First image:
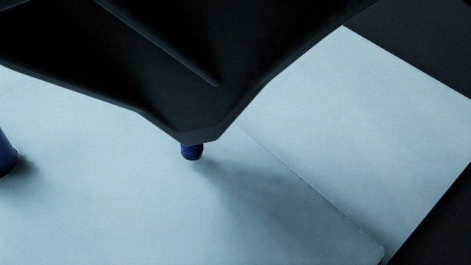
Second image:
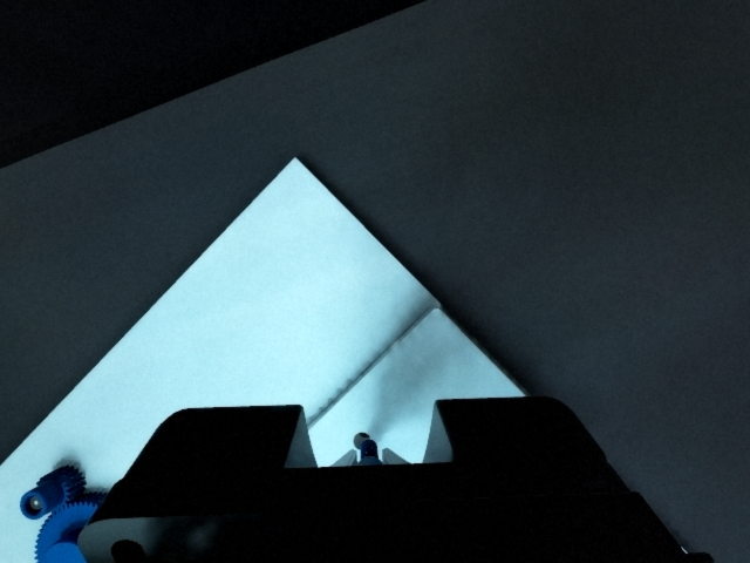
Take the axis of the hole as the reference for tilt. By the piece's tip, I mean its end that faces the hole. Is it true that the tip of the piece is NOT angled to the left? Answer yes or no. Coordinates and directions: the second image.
no
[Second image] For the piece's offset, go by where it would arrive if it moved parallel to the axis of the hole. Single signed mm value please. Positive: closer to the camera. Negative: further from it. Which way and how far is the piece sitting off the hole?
1.3
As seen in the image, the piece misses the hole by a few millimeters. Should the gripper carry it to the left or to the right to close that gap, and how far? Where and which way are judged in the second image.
To the left, 3.9 mm
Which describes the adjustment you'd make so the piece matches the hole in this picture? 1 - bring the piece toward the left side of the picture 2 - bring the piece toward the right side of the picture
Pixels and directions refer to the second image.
1
